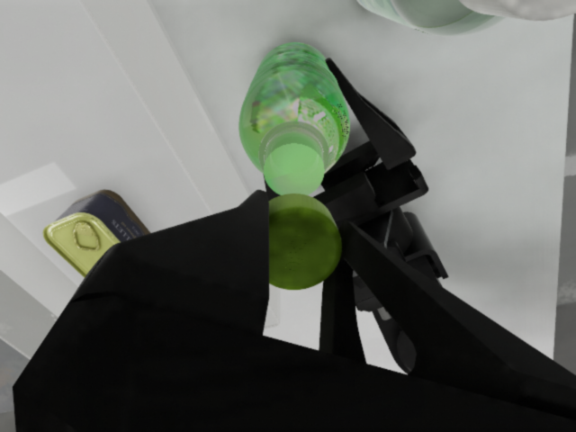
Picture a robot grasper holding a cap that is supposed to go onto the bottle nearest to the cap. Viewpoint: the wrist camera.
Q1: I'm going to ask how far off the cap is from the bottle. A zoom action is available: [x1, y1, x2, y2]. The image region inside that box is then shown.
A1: [190, 130, 390, 330]
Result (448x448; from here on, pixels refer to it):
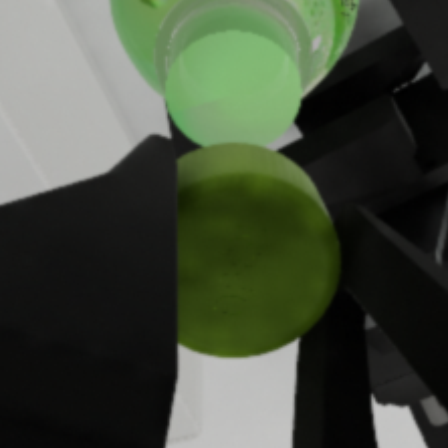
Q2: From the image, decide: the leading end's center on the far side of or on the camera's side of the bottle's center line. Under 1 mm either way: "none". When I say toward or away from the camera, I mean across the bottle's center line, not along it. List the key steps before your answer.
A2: Leading end at (231, 233), bottle at (233, 95)
Gap along the axis ≈ 32.9 mm
Pushed straight on, it lands at (233, 129)
Its miss has a component of 34.5 px away from the camera
Scale that way ≈ 4.61 px/mm
Offset = 34.5 / 4.61 = 7.5 mm
Final answer: Far side
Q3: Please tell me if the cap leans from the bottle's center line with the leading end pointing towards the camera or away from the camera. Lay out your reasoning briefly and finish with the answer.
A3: If it were straight, the cap would be seen about 38° from end-on
It's seen about 26° from end-on
Its back end leans 38 - 26 = 12° towards the camera, so its leading end points away from the camera
Final answer: Away
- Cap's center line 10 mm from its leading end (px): (237, 262)
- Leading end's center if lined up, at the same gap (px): (231, 194)
